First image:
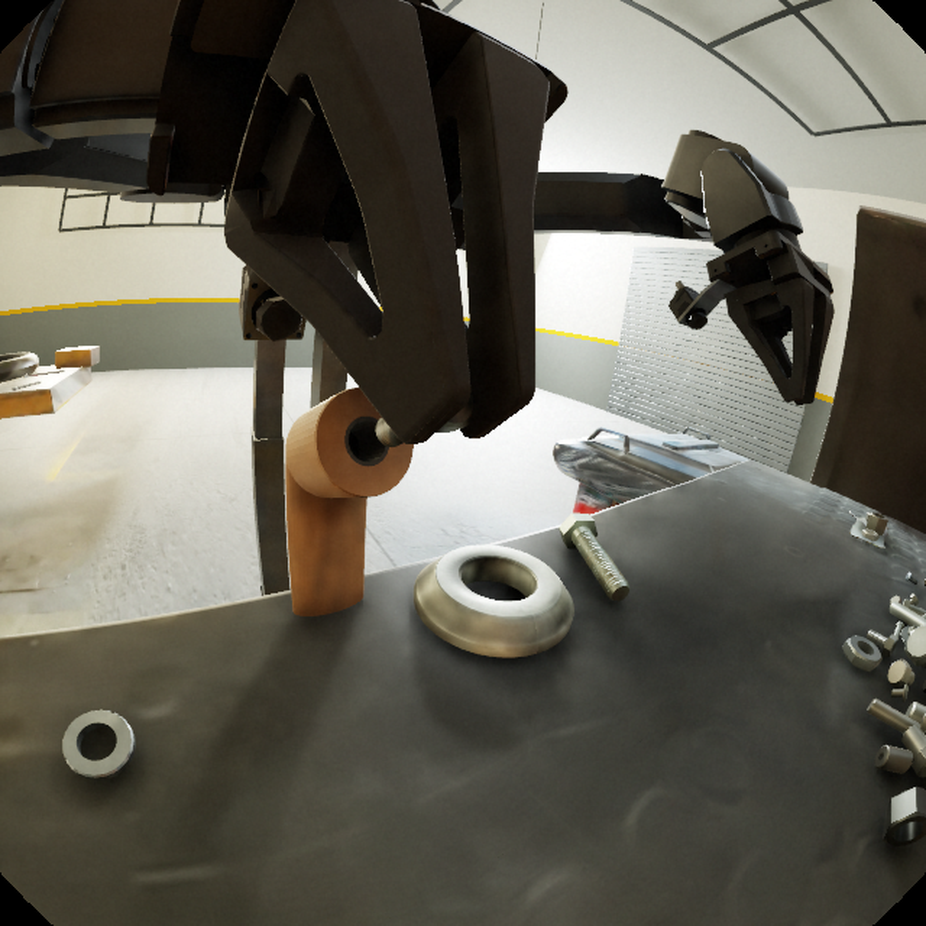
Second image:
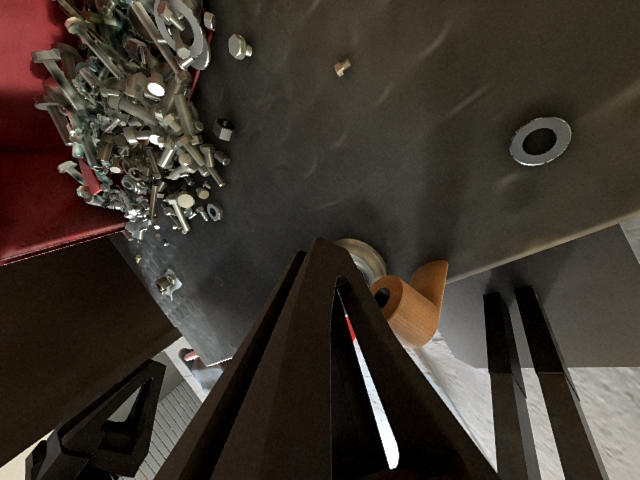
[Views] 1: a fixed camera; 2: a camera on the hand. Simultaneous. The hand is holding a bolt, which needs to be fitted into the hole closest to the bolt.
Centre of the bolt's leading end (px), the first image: x=387, y=432
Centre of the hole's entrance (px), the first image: x=367, y=441
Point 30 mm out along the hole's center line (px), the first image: x=460, y=417
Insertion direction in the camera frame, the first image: [-0.63, 0.08, 0.77]
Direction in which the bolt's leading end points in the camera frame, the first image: [-0.58, 0.18, 0.80]
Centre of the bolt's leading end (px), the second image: x=365, y=288
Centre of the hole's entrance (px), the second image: x=380, y=298
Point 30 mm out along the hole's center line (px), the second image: x=324, y=259
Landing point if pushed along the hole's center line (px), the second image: x=380, y=299
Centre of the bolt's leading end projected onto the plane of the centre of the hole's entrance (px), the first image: x=366, y=438
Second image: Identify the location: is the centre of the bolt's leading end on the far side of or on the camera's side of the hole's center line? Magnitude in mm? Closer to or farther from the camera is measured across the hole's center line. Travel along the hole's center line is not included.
0 mm
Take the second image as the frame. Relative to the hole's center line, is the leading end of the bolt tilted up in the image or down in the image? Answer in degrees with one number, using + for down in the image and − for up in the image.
-3
